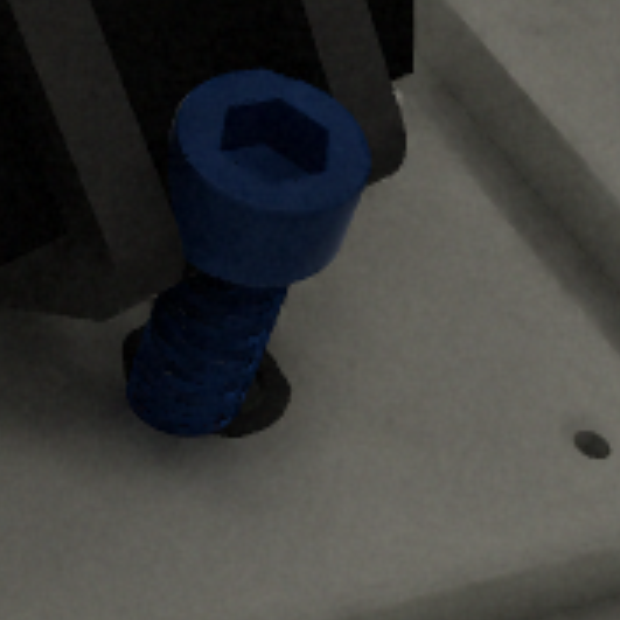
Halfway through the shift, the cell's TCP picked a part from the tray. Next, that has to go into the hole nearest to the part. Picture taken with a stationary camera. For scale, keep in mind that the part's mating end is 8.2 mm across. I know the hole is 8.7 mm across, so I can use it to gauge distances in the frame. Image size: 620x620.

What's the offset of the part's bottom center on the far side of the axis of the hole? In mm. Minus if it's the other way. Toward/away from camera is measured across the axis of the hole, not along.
-5
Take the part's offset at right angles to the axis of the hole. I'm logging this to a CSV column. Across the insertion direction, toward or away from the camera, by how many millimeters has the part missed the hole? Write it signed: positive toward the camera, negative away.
5
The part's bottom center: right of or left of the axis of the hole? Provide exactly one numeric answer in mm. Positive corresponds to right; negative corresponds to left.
-1
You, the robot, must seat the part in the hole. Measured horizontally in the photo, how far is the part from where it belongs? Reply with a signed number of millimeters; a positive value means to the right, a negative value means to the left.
-1 mm
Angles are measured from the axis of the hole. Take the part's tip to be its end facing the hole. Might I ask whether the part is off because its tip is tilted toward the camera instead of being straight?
No
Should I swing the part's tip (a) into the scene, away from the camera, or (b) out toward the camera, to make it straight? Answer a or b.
b
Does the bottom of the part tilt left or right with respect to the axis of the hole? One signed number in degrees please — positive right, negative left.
+3
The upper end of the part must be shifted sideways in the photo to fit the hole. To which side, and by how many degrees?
Right, 3°
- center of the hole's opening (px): (207, 374)
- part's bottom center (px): (184, 394)
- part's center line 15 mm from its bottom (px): (232, 266)
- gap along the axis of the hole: 1 mm
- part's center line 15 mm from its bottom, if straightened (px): (255, 244)
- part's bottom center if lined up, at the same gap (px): (212, 363)
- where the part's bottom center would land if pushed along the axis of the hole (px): (178, 405)
